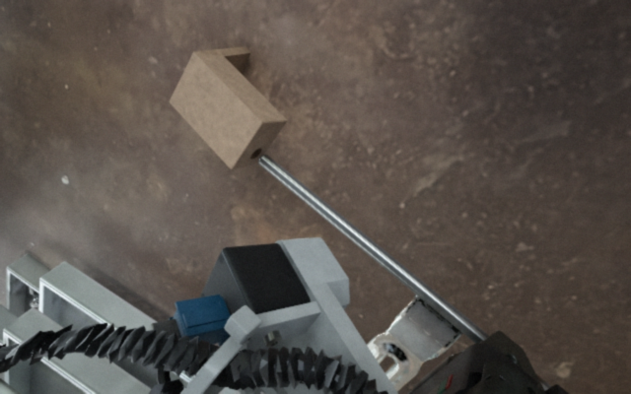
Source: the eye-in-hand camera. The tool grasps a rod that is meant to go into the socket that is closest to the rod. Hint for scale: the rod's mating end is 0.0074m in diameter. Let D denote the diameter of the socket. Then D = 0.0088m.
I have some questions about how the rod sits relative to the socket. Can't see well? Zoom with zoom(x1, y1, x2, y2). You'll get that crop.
zoom(210, 120, 310, 220)
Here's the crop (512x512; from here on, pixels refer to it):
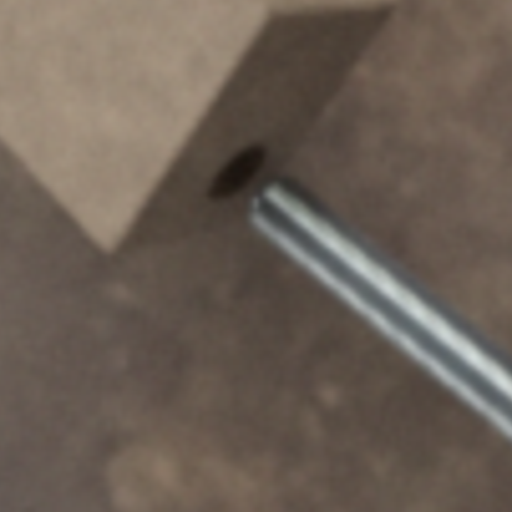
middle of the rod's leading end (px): [265, 196]
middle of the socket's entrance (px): [238, 172]
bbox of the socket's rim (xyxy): [208, 144, 268, 200]
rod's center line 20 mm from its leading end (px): [392, 300]
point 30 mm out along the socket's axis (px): [413, 358]
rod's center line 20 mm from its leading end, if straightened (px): [380, 317]
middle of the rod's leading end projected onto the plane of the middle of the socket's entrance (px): [247, 177]
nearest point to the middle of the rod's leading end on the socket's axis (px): [255, 191]
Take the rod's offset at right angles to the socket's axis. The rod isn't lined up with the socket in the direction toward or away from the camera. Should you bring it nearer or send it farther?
Nearer
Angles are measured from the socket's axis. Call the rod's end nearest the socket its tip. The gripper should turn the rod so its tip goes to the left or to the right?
So the tip goes to the right.
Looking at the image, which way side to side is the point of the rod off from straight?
Left
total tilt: 8°
